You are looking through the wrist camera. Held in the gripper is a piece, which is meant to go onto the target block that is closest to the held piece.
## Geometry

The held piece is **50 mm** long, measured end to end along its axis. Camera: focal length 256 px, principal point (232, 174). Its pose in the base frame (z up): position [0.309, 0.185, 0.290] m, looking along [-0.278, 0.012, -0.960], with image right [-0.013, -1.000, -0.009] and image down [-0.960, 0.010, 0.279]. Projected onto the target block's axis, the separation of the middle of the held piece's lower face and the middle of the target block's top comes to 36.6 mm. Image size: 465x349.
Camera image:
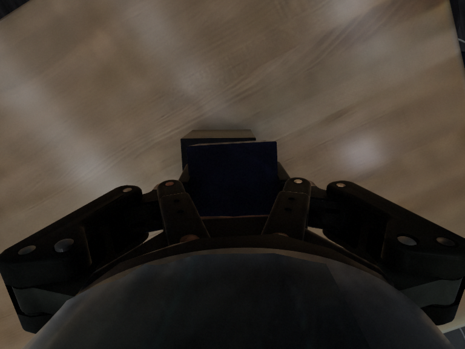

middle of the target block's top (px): (219, 174)
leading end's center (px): (233, 174)
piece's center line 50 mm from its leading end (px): (233, 188)
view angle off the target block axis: 17°
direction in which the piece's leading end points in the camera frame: [0.00, -0.15, 0.99]
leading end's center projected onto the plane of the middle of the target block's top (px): (233, 163)

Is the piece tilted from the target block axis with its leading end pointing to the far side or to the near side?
far side

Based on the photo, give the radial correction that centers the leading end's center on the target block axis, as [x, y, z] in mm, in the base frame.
[-10.2, 13.4, 0.0]

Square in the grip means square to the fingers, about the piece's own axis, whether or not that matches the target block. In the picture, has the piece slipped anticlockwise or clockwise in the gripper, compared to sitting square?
anticlockwise

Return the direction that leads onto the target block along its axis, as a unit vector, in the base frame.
[0.00, 0.00, -1.00]

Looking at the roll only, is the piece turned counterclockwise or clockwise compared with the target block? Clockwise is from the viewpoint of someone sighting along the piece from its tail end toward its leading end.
counterclockwise

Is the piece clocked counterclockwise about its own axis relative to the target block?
yes

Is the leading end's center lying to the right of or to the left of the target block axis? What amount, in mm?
right, 11.8 mm

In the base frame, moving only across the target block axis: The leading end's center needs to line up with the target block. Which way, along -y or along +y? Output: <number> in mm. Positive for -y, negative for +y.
-13.4

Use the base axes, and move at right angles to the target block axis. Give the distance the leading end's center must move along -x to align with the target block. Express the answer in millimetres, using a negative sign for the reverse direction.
10.2

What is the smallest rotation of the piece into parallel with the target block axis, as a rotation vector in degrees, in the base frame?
[-1, -8, 0]

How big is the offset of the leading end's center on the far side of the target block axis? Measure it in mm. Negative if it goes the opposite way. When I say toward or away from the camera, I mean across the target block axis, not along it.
-12.0

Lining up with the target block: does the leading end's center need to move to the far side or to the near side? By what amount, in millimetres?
far side, 12.0 mm
